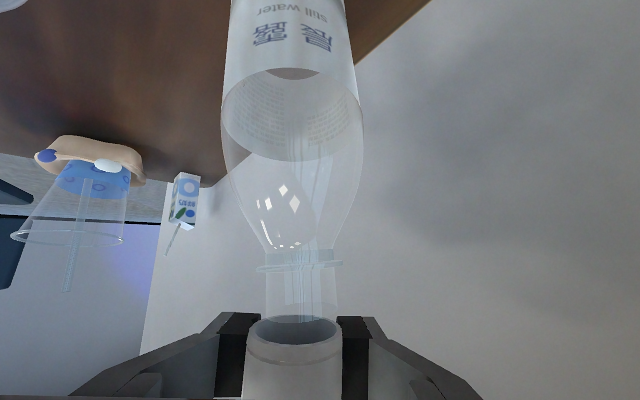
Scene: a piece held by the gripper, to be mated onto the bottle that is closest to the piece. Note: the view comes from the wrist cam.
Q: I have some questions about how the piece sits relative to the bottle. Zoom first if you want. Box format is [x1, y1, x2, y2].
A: [200, 210, 390, 400]
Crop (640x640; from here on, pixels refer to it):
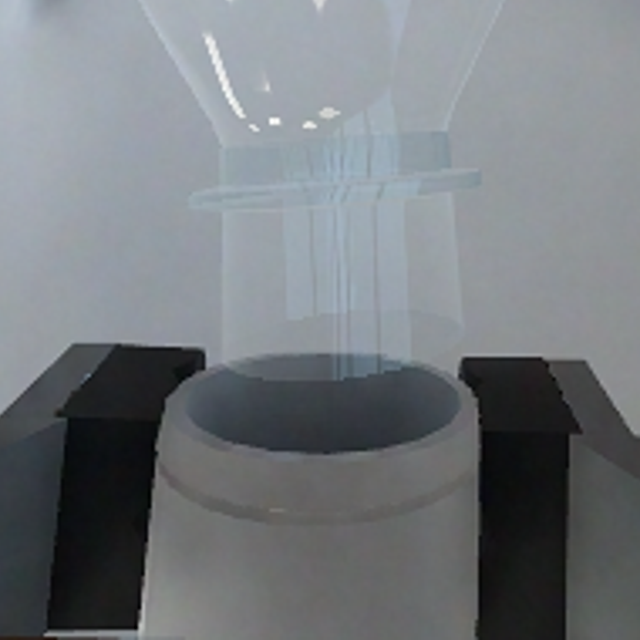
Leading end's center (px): x=325, y=393
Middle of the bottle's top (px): x=339, y=198
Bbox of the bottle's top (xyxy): [189, 185, 480, 216]
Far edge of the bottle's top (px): x=337, y=191
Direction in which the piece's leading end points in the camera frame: [0.03, -0.96, 0.29]
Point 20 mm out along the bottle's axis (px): x=347, y=396
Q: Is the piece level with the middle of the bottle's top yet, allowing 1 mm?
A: No
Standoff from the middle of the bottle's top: 18.3 mm
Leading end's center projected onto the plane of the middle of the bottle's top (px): x=319, y=202
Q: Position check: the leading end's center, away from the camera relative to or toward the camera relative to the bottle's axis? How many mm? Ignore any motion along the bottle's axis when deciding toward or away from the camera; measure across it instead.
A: Unclear from this view: somewhere between 15.0 mm toward and 11.0 mm away. I'd look again from closer, or from another side.
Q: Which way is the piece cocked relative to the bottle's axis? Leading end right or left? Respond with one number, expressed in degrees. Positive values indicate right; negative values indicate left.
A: +6
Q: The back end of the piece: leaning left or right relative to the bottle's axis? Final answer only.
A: Left
